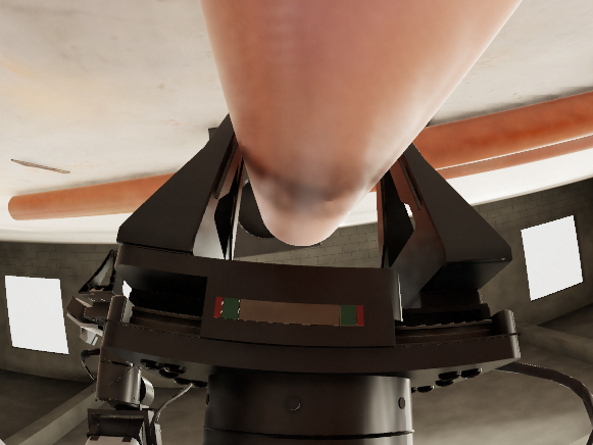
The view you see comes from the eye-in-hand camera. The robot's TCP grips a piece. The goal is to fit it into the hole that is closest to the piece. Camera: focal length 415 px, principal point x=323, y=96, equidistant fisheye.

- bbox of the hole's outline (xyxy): [233, 173, 298, 238]
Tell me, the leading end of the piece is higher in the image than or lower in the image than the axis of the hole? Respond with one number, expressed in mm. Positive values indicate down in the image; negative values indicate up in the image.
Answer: 6.9
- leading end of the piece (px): x=301, y=205
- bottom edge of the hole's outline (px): x=264, y=238
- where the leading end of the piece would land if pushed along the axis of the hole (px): x=299, y=213
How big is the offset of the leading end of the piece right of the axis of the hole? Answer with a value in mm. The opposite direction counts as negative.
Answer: 31.4
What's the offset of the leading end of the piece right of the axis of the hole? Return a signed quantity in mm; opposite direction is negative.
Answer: 31.4
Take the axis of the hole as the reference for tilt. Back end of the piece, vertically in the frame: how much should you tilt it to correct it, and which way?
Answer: 6°, down
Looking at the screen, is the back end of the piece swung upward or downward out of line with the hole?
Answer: upward
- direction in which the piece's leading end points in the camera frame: [-0.09, 0.43, 0.90]
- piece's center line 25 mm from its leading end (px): x=303, y=197
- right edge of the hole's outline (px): x=298, y=206
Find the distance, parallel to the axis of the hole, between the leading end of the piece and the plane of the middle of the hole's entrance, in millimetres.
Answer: Can't tell exactly from nearly end-on: probably 73 to 113 mm. A look from the side would help.
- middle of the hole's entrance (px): x=265, y=205
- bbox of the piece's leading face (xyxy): [260, 165, 342, 245]
